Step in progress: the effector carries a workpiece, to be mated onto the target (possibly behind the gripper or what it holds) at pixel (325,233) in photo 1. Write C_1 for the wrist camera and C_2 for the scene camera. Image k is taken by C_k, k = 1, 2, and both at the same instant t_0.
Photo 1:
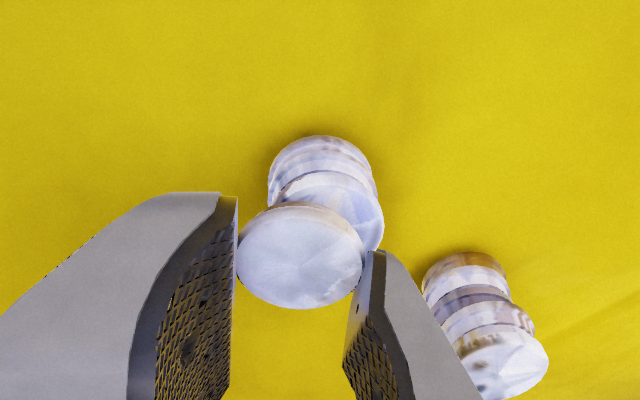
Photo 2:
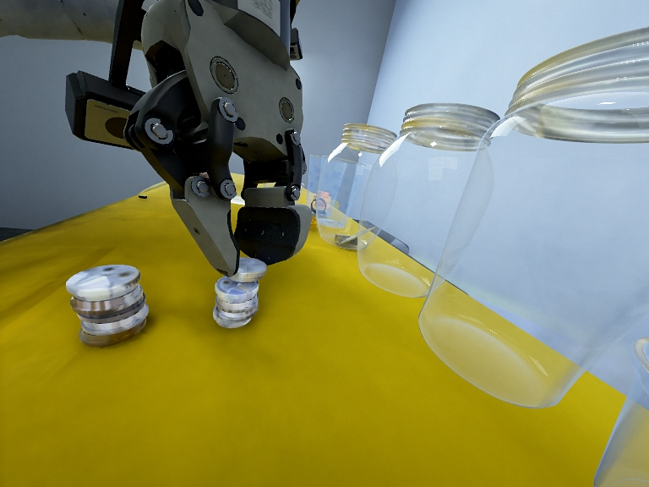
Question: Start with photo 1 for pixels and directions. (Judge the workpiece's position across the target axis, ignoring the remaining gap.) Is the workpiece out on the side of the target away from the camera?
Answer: No

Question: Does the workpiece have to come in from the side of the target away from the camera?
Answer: No

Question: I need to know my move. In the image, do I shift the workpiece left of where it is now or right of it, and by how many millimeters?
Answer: Right of it, 5.2 mm

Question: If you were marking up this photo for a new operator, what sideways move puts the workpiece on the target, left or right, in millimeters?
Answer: Right, 5.2 mm

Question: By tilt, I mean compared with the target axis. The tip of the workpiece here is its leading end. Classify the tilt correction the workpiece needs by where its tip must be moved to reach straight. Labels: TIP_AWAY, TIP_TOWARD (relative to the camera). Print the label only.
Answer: TIP_AWAY

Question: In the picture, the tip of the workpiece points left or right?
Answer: right

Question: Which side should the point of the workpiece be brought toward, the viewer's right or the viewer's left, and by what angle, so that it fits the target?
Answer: The viewer's left, 3°

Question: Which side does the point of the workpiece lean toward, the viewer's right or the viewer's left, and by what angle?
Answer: The viewer's right, 3°
